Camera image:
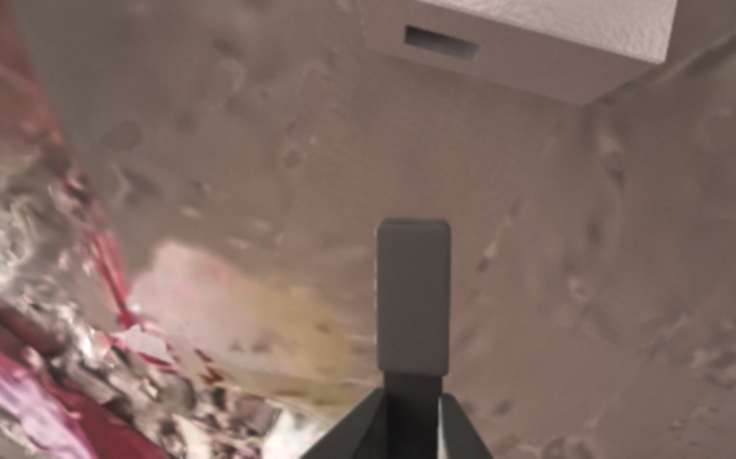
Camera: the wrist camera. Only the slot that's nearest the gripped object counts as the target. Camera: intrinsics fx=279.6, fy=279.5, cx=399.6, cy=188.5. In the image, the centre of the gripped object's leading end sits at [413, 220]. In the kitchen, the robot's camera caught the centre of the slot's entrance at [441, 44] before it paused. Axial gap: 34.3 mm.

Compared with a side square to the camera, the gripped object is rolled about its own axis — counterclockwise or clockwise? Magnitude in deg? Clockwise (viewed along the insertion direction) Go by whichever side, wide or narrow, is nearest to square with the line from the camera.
4.0 degrees counterclockwise

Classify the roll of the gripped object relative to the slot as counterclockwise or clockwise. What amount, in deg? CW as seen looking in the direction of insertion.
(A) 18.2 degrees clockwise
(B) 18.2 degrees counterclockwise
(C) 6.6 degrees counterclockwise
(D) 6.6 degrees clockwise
C

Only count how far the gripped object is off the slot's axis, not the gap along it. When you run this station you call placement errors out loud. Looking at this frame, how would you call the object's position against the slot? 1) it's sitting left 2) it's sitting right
2

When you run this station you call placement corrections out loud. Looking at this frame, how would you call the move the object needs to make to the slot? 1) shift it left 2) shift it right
1

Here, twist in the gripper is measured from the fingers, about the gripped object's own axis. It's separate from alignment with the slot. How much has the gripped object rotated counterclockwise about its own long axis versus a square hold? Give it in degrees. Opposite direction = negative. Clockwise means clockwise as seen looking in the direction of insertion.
0.1

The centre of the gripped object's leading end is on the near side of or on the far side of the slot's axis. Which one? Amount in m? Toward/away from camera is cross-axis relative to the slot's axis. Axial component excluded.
0.0014 m to the far side

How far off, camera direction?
1.4 mm too far from the camera.

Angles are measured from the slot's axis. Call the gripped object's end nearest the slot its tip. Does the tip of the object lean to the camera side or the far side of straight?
It leans to the camera side, by 11.6°.

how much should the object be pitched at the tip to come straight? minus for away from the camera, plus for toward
-11.6°

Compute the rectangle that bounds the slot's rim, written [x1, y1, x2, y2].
[403, 24, 483, 62]

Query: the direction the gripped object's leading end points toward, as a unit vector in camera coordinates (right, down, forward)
[0.00, -0.99, -0.12]

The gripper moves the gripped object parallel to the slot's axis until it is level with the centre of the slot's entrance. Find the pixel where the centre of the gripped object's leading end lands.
[457, 52]

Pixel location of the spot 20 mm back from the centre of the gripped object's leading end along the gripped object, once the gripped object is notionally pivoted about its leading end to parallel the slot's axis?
[386, 326]

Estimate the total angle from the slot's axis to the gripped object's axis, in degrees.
18.3
